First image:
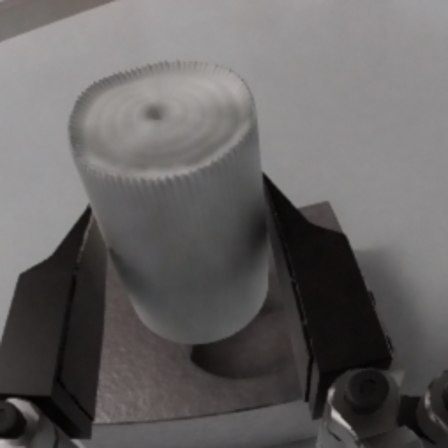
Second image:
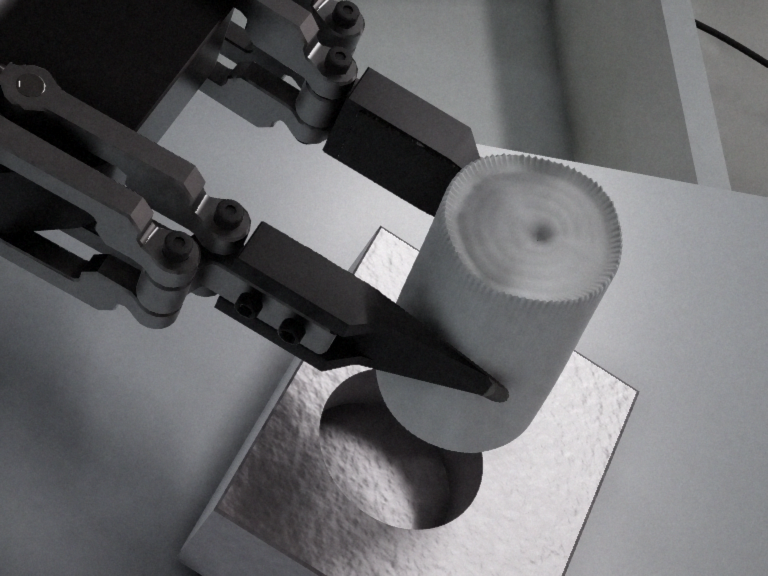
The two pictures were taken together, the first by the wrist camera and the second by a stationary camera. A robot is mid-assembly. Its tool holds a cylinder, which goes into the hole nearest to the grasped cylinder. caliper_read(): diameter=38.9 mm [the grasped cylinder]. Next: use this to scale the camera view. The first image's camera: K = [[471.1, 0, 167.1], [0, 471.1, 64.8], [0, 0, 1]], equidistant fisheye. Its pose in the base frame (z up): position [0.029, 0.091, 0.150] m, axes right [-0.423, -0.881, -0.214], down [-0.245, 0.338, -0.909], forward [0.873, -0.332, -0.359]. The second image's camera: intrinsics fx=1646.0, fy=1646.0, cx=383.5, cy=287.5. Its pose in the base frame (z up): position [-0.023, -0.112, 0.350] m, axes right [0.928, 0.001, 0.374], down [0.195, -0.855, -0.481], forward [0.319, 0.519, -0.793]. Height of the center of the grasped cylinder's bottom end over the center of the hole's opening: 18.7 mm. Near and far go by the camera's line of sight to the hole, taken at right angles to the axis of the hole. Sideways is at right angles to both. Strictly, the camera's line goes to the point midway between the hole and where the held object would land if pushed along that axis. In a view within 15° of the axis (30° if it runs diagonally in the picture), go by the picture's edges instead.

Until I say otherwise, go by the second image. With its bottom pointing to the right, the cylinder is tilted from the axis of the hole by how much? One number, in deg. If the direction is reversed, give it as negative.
+9

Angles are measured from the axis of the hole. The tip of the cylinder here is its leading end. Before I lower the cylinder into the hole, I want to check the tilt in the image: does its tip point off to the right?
Yes
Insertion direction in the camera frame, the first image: [0.21, 0.91, 0.36]

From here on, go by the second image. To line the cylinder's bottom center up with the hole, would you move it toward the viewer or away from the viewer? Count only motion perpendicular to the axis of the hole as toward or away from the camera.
Toward

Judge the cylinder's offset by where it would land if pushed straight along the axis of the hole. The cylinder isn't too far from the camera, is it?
Yes, it is.
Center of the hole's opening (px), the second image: [402, 446]
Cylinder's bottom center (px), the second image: [456, 381]
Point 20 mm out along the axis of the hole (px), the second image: [436, 410]
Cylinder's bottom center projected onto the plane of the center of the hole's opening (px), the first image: [210, 324]
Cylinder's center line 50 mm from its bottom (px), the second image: [516, 260]
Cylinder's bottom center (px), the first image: [199, 286]
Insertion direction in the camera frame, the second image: [-0.37, 0.48, 0.79]
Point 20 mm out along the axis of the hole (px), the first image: [236, 279]
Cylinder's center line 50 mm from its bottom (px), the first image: [169, 158]
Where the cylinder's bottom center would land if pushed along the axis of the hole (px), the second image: [423, 416]
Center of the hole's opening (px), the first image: [244, 321]
